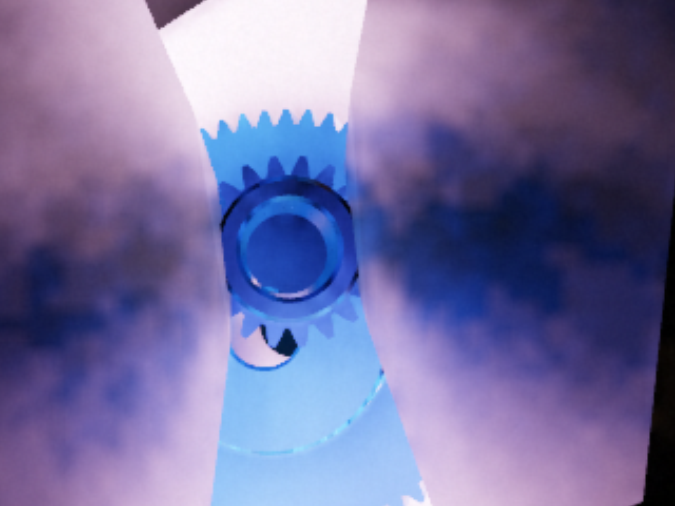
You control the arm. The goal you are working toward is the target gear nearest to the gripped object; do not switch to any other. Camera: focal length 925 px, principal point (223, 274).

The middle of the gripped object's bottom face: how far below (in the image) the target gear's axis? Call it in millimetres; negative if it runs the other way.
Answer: -9.6
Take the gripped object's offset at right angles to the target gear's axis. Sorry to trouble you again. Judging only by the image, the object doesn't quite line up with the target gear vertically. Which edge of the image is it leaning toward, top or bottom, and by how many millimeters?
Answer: Top, 9.6 mm
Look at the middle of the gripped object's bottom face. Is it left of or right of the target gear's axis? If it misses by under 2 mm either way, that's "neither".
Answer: right
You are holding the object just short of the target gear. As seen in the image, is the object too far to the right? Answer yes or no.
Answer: Yes
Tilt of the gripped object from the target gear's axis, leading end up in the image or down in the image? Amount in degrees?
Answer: up, 1°
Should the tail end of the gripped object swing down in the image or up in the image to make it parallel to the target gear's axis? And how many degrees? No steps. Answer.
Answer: up, 1°
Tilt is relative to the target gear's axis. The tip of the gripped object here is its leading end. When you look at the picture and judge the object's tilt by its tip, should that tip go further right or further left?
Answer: The tip should go further right.
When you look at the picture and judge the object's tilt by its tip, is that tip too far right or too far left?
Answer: The tip is too far left.
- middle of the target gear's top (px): (263, 328)
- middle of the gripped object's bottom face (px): (286, 253)
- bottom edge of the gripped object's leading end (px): (286, 341)
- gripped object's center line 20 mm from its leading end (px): (289, 249)
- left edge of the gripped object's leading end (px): (198, 254)
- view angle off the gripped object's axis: 2°
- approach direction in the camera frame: [0.26, 0.02, 0.97]
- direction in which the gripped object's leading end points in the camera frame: [0.05, 0.00, 1.00]
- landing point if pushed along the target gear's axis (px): (293, 255)
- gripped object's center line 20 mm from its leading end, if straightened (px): (249, 245)
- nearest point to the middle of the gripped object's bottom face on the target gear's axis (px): (254, 330)
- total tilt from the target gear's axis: 12°
